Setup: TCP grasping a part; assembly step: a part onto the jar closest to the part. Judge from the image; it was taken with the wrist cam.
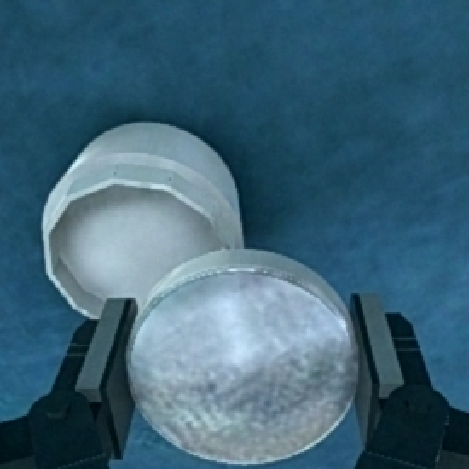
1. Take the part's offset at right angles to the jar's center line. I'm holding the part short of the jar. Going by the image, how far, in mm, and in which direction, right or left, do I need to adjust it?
29.8 mm, left

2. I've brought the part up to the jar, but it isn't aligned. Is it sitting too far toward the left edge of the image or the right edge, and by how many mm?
The right edge, 29.8 mm

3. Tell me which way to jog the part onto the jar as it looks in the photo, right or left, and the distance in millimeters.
Left, 29.8 millimeters

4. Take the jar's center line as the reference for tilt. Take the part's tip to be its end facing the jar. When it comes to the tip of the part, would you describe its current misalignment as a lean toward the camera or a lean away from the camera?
Away

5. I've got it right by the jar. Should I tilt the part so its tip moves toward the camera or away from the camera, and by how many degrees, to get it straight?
Tip toward the camera, 12.4°

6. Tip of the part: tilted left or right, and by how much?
Right by 2.0°

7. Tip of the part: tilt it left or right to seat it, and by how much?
Left by 2.0°

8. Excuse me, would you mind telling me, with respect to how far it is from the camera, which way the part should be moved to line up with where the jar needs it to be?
Nearer the camera
